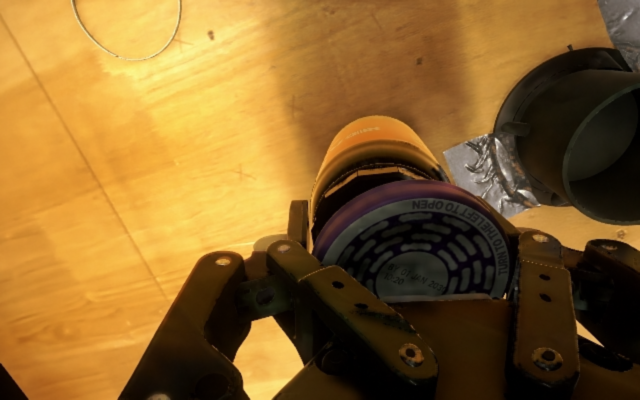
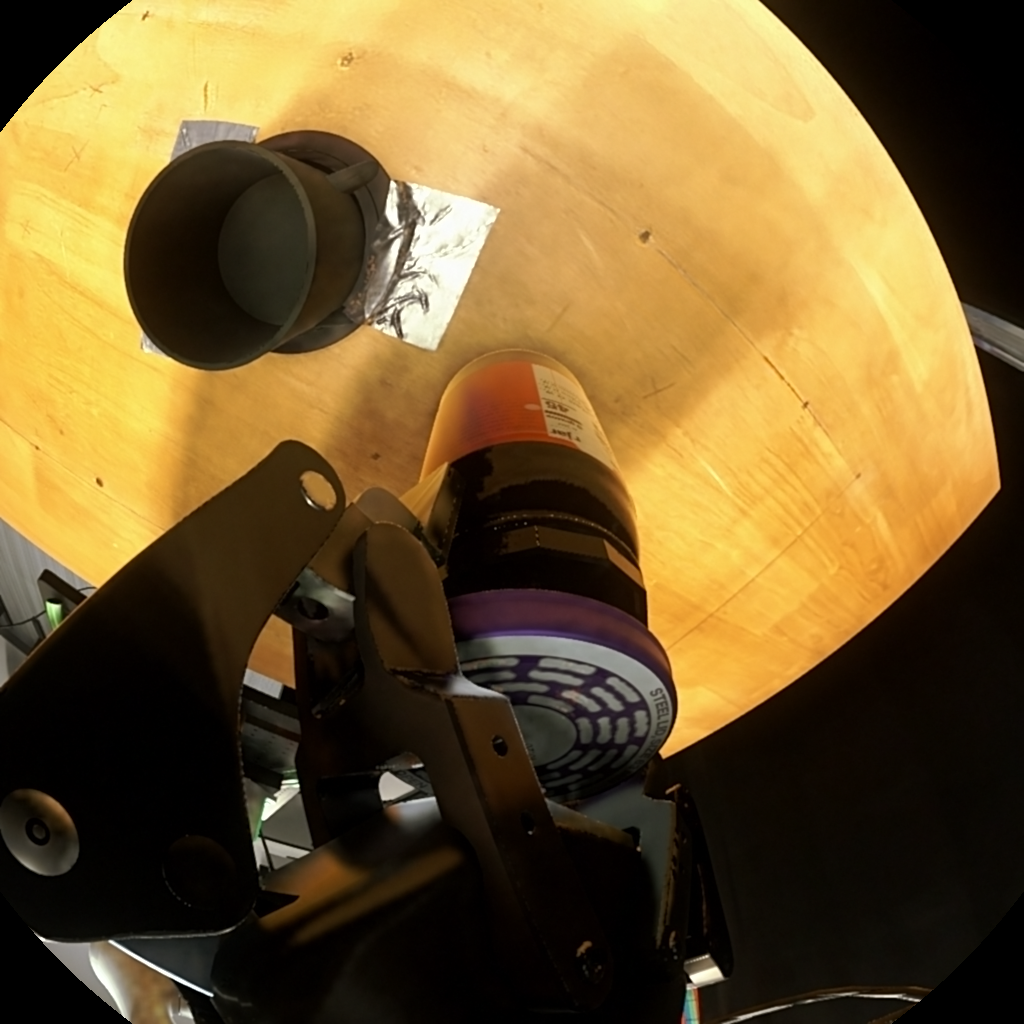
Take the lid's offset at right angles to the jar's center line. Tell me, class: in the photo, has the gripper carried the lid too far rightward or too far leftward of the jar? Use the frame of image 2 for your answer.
It has carried it too far leftward.

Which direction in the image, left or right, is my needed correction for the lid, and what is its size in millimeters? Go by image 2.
Right, 4.9 mm

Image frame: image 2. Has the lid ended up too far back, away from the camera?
No

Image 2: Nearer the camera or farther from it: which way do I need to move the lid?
Farther from it.

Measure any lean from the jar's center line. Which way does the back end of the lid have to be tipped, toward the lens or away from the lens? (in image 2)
Away from the lens

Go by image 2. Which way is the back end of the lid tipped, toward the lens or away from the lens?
Toward the lens
